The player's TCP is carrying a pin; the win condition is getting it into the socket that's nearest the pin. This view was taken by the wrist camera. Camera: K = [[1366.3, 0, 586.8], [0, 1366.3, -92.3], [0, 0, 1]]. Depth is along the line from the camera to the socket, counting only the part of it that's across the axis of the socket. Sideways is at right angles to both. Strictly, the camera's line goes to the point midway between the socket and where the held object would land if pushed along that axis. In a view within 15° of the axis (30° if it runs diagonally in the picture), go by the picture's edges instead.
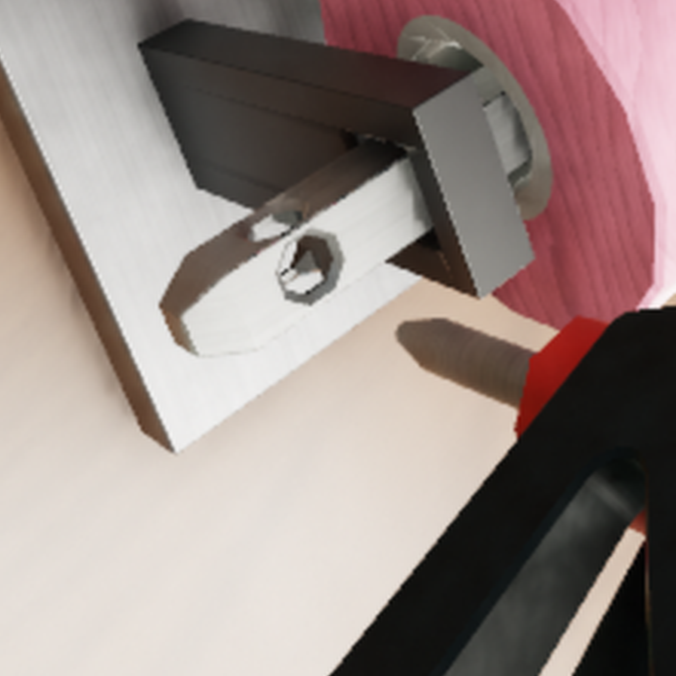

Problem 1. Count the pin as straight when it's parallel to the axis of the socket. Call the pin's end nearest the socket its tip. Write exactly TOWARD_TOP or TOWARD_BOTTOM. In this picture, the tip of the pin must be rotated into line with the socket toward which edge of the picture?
TOWARD_TOP
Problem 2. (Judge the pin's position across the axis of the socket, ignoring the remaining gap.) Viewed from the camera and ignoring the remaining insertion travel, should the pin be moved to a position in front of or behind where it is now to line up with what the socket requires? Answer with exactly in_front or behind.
behind
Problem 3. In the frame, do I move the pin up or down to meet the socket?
up
